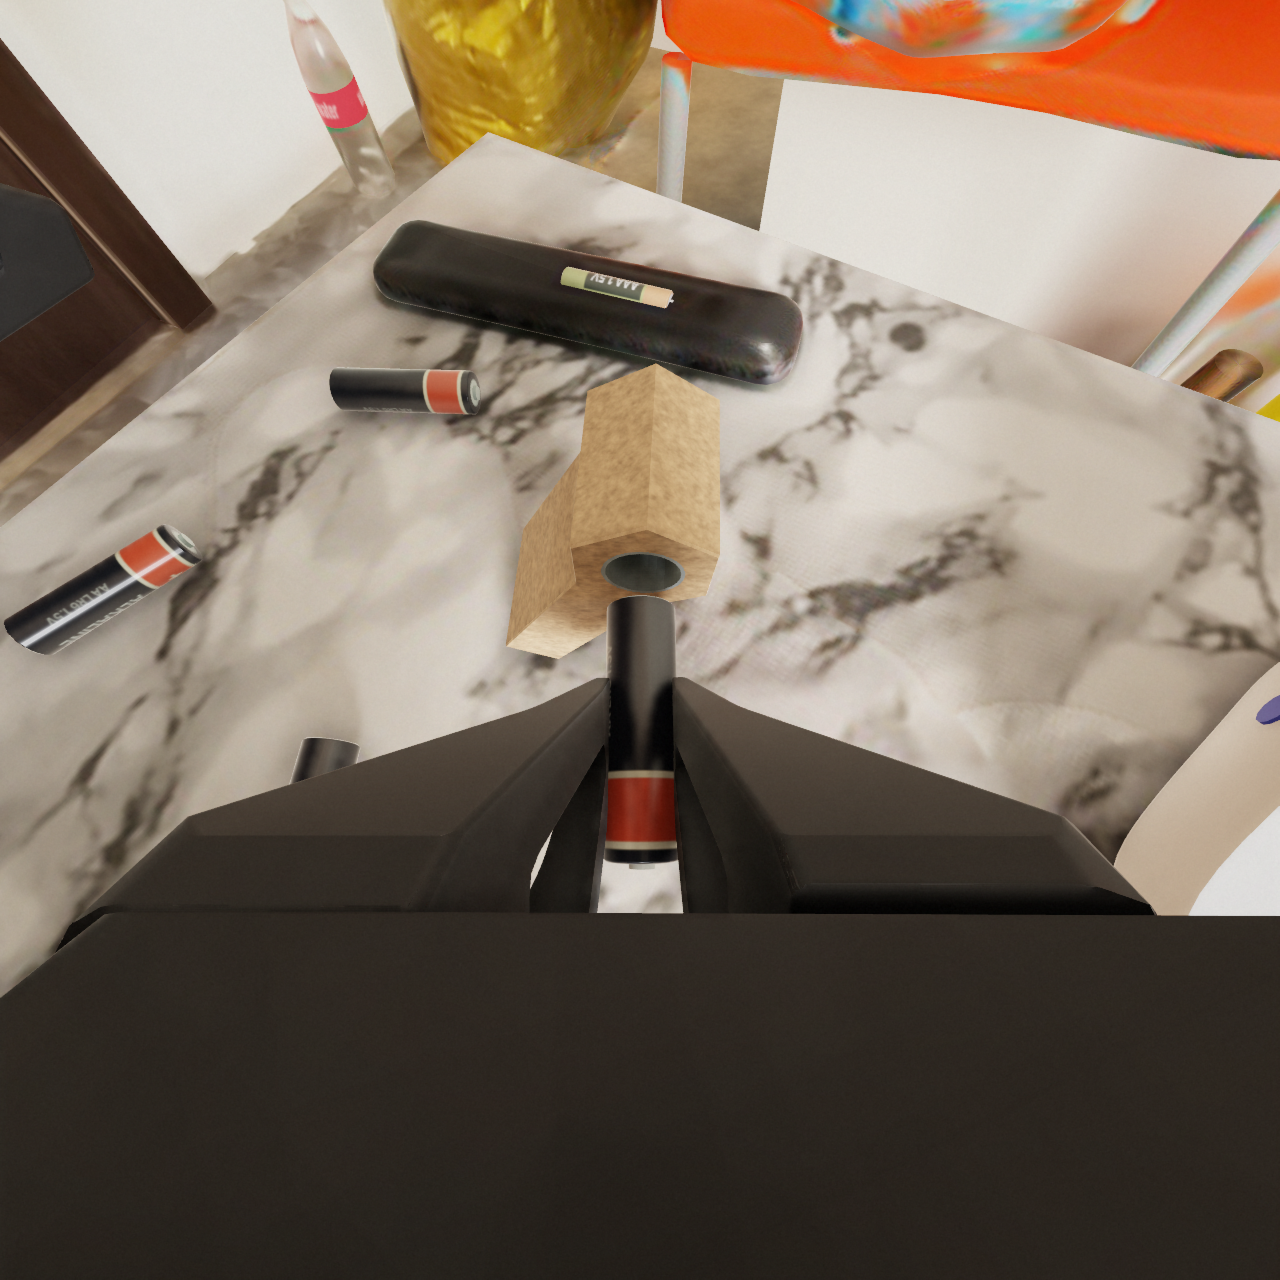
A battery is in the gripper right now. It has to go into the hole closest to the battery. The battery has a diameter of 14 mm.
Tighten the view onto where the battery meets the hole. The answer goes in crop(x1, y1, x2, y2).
crop(440, 520, 840, 920)
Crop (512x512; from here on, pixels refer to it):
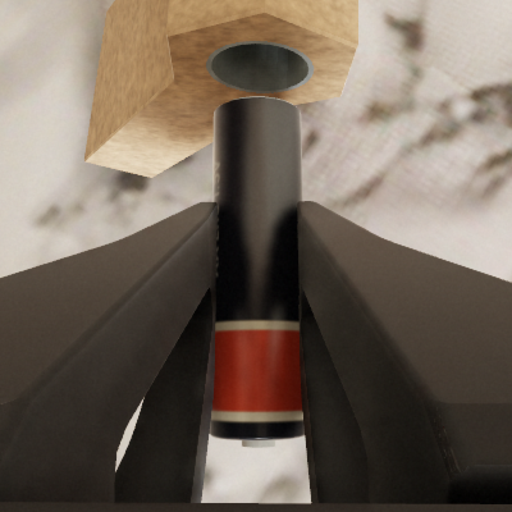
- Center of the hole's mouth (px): (259, 68)
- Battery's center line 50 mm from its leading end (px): (258, 445)
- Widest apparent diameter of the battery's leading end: 87 px
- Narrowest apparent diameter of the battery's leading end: 31 px
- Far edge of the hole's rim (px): (258, 90)
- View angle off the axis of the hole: 61 degrees
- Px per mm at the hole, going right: 6.3
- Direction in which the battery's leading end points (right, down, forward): [0.00, -0.95, 0.30]
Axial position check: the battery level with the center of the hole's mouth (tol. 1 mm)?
No
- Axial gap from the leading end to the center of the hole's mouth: 5.1 mm
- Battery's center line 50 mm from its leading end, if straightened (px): (238, 446)
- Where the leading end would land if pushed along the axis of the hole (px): (258, 83)
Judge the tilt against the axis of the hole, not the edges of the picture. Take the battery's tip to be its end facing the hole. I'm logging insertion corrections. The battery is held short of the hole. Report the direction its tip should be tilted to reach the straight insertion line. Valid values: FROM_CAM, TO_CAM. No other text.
FROM_CAM
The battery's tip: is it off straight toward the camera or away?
Toward, by 4°.
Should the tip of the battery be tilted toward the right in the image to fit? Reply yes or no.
yes
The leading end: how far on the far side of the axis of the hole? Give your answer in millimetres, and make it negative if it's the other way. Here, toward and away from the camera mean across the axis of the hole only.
+4.9
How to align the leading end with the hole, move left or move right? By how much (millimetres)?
Right, 0.1 mm
